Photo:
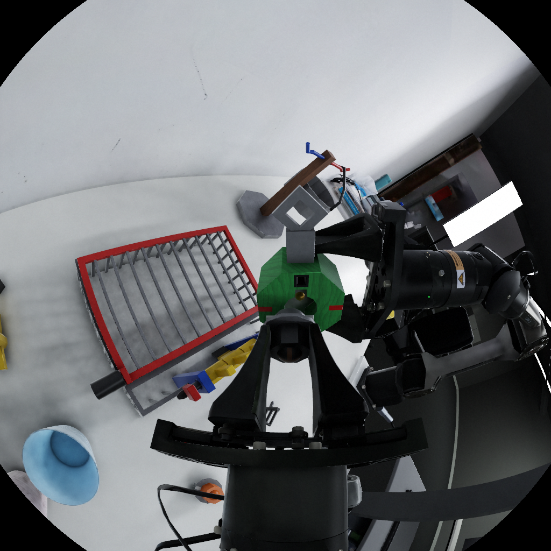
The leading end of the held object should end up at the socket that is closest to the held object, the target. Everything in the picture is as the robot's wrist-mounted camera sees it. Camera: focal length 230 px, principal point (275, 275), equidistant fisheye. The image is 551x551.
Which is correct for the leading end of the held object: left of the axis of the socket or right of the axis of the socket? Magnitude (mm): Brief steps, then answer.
Leading end at (289, 317), socket at (300, 308)
Gap along the axis ≈ 7.0 mm
Pushed straight in, it lands at (289, 310)
Its miss has a component of 11.2 px left
Scale that way ≈ 1.3 px/mm
Offset = 11.2 / 1.3 = 8.6 mm
Answer: Left, 8.6 mm
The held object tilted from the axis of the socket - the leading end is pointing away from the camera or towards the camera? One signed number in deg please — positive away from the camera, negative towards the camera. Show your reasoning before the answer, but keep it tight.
If it were straight, the held object would be seen about 45° from end-on
It's seen about 50° from end-on
Its rear end leans 50 - 45 = 5° away from the camera, so its leading end points towards the camera
Answer: -5
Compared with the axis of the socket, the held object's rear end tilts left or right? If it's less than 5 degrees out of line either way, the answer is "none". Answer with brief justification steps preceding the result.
Leading end at (289, 317)
30 mm back along its center line: (289, 351)
If it were straight, that would be at (289, 348)
The difference has a component of 0.4 px left
At about 1.51 px/mm, that's 0.4 / 1.51 = 0.3 mm
Its rear end leans asin(0.3 / 30) = 1° that way, so its leading end points right
Answer: none
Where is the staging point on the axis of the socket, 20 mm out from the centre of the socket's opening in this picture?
(302, 327)
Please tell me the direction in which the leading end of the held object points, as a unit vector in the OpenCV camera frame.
[0.04, -0.64, 0.77]
